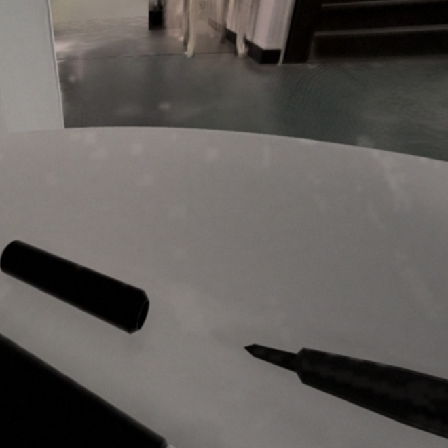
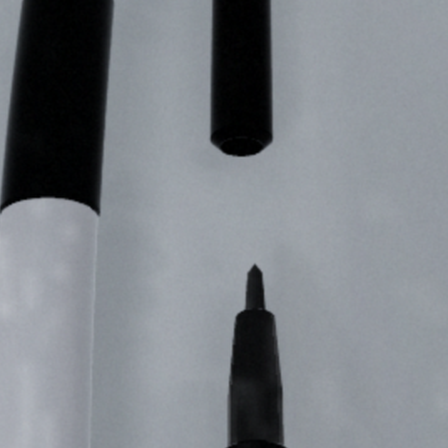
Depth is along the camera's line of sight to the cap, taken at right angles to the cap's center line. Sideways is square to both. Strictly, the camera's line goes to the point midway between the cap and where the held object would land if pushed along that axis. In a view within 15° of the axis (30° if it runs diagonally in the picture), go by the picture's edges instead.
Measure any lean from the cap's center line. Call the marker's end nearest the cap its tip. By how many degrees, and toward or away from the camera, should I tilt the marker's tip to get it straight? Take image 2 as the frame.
14 degrees, toward the camera.
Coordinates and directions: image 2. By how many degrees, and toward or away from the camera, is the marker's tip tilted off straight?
14 degrees, away from the camera.
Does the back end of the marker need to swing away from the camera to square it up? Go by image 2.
Yes
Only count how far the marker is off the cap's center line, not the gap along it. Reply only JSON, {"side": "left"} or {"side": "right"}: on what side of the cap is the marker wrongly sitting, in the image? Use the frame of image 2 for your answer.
{"side": "right"}
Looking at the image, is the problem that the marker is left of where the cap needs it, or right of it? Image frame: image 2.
It's right of it.
